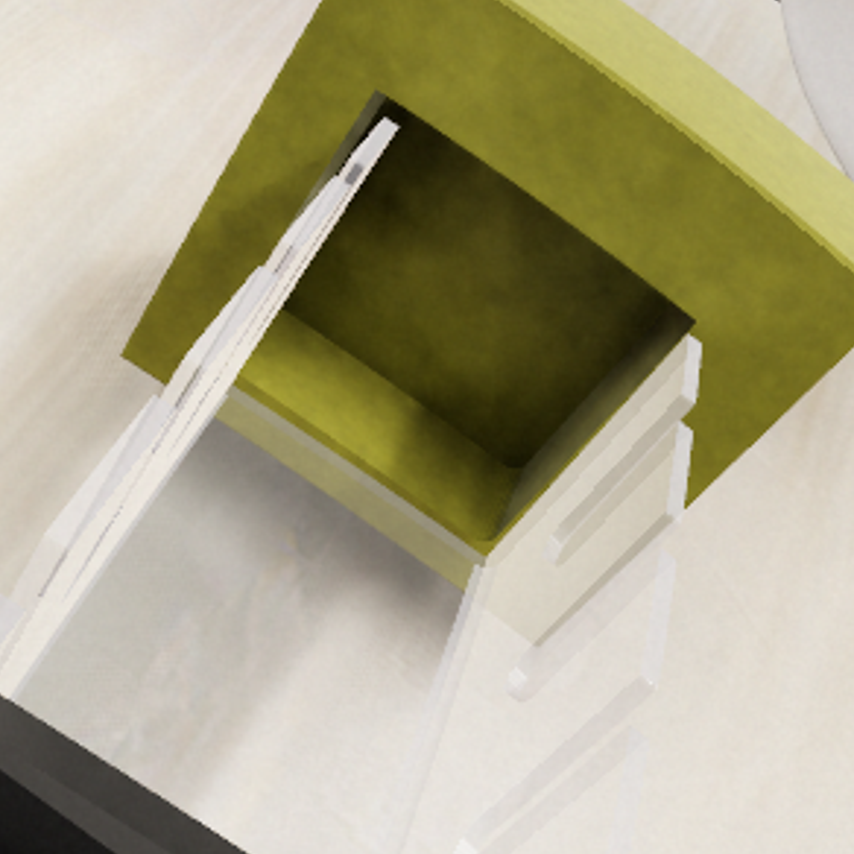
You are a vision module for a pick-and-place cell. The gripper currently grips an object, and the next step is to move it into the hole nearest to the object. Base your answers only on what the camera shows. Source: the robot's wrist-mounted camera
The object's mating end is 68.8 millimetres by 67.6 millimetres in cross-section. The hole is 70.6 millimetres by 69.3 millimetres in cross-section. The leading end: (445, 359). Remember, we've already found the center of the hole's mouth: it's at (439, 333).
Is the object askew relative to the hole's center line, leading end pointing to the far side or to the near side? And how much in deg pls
4° to the far side
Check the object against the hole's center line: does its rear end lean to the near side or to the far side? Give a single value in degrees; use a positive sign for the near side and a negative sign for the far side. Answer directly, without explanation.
4
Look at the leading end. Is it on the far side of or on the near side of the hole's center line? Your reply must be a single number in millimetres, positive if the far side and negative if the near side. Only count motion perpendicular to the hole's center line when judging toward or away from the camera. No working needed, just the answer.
1.0
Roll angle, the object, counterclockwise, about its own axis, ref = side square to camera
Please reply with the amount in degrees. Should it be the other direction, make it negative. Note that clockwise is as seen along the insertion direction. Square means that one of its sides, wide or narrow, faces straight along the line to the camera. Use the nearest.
-11
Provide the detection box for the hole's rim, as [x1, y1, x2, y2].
[209, 89, 697, 548]
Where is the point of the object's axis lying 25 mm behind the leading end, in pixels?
(417, 419)
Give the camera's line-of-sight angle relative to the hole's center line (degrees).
30
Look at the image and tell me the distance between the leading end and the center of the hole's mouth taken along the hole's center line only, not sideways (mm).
5.7
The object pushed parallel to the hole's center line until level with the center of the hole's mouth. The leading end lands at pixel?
(452, 346)
